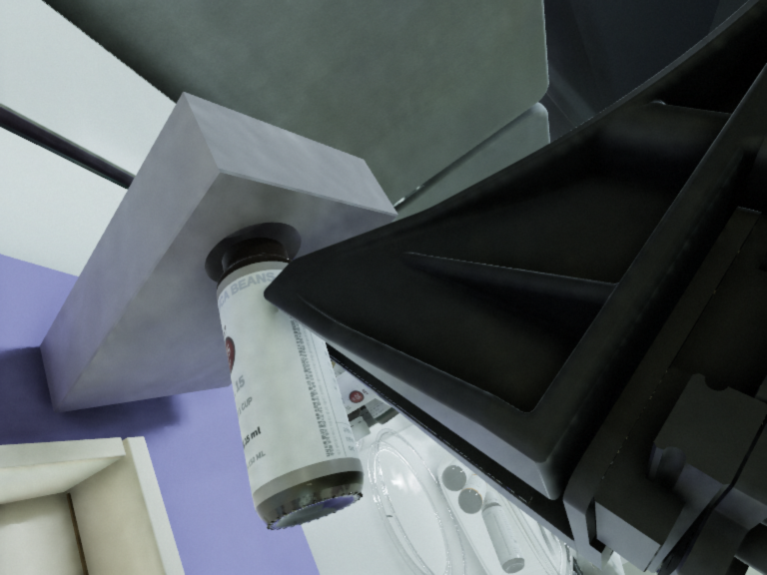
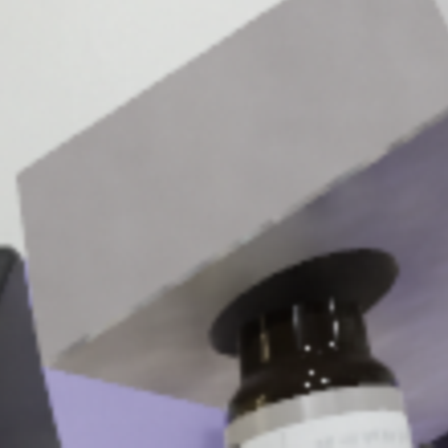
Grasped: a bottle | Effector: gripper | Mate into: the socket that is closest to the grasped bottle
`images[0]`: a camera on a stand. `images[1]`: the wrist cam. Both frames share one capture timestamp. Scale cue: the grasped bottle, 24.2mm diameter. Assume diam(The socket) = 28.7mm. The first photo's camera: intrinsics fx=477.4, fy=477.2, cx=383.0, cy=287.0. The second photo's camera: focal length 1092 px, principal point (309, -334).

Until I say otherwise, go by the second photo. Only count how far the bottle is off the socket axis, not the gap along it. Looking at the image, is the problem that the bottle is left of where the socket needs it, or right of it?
It's left of it.
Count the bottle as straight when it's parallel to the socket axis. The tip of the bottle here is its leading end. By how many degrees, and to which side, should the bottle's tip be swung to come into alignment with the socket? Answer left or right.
9 degrees, left
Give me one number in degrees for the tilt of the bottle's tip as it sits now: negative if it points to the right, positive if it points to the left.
-9°
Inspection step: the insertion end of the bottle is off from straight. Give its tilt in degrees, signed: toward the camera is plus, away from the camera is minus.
6°
